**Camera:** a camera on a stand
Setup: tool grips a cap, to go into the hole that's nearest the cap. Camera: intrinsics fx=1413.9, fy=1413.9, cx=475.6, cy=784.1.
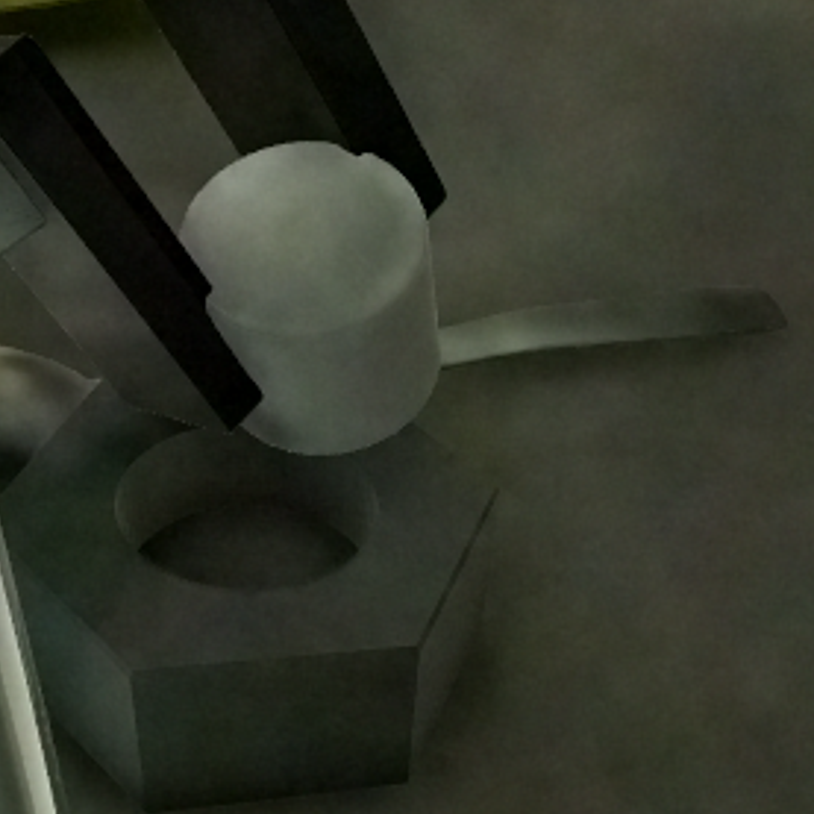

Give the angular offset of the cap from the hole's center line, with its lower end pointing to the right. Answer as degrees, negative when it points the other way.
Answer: 9.0

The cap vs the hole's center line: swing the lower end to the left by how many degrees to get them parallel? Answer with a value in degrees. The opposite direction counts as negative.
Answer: 9.0

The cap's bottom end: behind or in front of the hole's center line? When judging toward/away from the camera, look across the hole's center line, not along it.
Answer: behind

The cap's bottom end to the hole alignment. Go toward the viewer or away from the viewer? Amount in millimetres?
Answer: toward, 15.1 mm

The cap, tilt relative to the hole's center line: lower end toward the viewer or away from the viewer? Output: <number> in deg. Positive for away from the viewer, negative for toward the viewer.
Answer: 18.1

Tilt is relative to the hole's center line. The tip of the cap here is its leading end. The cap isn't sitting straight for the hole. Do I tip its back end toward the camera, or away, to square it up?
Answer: Away

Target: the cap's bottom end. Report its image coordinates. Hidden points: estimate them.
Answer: [328, 360]

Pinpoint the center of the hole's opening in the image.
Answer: [247, 501]

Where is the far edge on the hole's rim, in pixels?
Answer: [249, 423]

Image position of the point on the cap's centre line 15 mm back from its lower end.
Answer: [306, 256]

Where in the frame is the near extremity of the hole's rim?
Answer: [245, 589]

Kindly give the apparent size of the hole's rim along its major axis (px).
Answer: 262 px

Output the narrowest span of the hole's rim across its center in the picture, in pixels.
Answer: 165 px

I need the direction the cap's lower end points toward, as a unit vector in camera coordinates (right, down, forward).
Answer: [0.04, 0.37, 0.93]

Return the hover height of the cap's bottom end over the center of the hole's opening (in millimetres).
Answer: 6.4 mm

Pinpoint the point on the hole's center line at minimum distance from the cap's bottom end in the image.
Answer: [246, 448]

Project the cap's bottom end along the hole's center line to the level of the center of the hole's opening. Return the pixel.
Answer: [327, 413]

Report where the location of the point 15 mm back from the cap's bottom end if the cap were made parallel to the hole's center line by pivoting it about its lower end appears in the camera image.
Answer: [331, 223]

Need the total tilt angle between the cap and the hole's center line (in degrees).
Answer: 20.1°
